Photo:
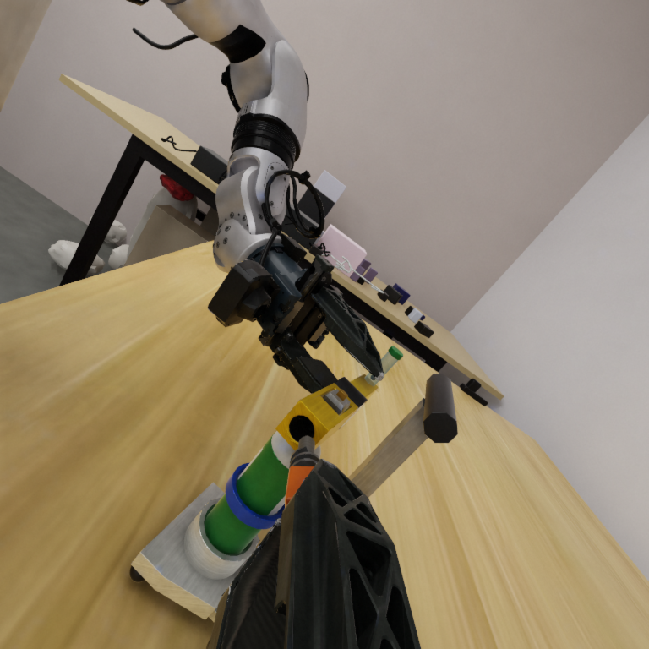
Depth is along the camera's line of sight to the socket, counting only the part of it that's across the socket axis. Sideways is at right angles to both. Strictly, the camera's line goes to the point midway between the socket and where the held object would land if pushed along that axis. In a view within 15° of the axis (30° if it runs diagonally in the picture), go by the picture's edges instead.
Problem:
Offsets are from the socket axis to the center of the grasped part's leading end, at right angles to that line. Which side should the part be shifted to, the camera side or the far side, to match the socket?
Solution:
The far side, 3 mm.

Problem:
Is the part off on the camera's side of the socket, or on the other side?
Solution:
the camera's side

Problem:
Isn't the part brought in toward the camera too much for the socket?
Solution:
Yes

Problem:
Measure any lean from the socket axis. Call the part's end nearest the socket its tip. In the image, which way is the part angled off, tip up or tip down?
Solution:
Tip up

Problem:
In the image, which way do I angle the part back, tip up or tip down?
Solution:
Tip down

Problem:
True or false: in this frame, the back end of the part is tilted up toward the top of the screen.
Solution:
False

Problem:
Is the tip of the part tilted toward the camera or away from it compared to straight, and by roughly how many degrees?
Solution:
Away from the camera, 11.5°

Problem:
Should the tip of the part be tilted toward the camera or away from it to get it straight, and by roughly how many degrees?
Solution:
Toward the camera, 11.5°

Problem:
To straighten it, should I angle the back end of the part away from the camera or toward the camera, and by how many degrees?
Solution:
Away from the camera, 11.5 degrees

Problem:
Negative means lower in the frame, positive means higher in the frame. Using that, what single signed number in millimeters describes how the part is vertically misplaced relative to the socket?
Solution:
-4 mm

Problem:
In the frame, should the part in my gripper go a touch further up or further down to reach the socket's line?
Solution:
up

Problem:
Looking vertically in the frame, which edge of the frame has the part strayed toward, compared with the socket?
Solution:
The bottom edge
